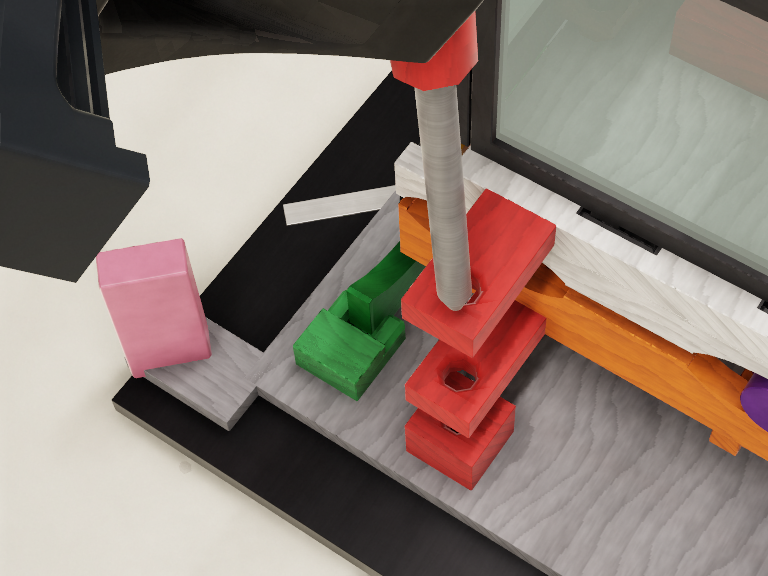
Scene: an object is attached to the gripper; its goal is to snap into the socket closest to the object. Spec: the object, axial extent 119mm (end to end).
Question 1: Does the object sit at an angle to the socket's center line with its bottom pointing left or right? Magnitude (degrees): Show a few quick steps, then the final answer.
Bottom at (455, 305)
50 mm back along its center line: (443, 169)
If it were straight, that would be at (456, 183)
The difference has a component of 13.1 px left
At about 4.91 px/mm, that's 13.1 / 4.91 = 2.7 mm
Its tail end leans asin(2.7 / 50) = 3° that way, so its bottom points right
So: 3° right
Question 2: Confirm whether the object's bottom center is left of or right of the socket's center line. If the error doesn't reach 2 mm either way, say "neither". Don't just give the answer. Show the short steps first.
Bottom at (455, 305), socket at (462, 285)
Gap along the axis ≈ 2.1 mm
Pushed straight in, it lands at (455, 309)
Its miss has a component of 6.2 px left
Scale that way ≈ 4.31 px/mm
Offset = 6.2 / 4.31 = 1.4 mm
So: neither
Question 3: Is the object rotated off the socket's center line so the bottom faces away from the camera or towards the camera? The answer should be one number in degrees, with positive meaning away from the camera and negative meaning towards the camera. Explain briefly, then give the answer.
If it were straight, the object would be seen about 30° from end-on
It's seen about 34° from end-on
Its tail end leans 34 - 30 = 4° away from the camera, so its bottom points towards the camera
So: -4
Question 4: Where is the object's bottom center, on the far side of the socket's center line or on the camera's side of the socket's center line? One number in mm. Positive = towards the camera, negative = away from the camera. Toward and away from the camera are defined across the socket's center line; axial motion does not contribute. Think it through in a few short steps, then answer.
Bottom at (455, 305), socket at (462, 285)
Gap along the axis ≈ 2.1 mm
Pushed straight in, it lands at (455, 309)
Its miss has a component of 24.8 px towards the camera
Scale that way ≈ 3.73 px/mm
Offset = 24.8 / 3.73 = 6.6 mm
So: 6.6
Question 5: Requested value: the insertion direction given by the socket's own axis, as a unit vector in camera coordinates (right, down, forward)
[0.04, 0.51, 0.86]
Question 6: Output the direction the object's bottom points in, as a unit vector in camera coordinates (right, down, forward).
[0.09, 0.57, 0.82]
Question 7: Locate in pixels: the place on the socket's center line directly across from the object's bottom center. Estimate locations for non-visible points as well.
(462, 280)
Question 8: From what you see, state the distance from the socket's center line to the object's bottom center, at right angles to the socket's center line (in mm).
6.8
